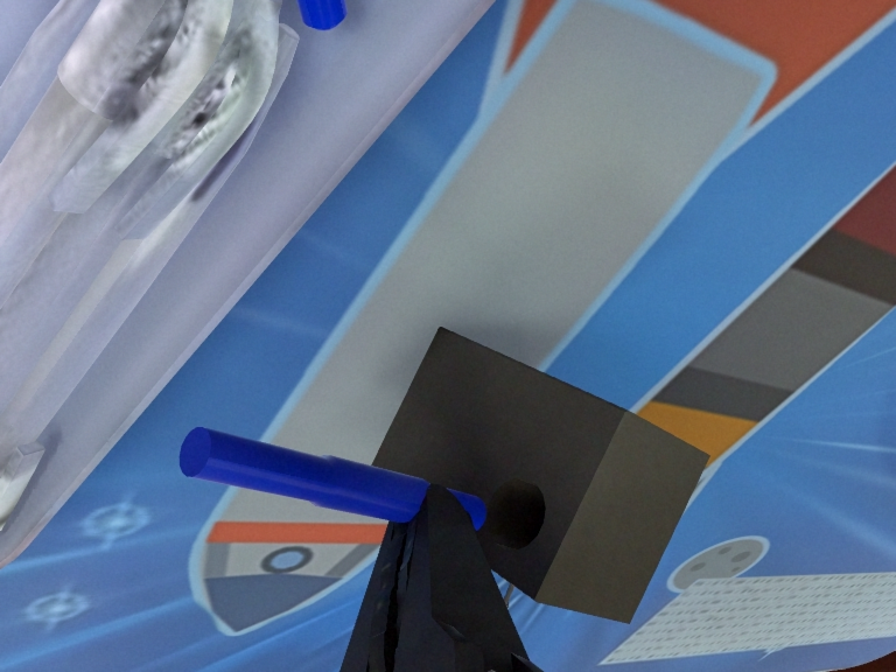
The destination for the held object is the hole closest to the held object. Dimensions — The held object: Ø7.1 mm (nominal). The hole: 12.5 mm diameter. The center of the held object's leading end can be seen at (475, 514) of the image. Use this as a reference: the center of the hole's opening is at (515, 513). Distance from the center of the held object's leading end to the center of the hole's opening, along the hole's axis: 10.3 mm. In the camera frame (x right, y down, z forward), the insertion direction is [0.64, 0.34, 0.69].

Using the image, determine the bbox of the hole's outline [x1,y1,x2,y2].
[486, 477, 545, 550]
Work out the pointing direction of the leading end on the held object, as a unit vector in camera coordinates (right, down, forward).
[0.63, 0.28, 0.73]
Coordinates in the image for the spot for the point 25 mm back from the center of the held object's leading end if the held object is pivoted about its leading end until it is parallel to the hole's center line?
(369, 480)
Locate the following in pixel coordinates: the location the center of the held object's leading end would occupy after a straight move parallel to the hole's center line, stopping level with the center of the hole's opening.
(512, 526)
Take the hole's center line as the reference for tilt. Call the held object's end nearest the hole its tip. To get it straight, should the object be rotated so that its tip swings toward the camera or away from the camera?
Toward the camera
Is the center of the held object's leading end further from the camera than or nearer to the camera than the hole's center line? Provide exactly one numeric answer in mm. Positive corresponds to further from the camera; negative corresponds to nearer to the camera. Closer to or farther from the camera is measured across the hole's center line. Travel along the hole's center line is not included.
-0.3
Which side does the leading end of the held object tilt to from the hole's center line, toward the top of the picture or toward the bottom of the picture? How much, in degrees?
3° up
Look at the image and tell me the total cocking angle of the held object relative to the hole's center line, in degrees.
4
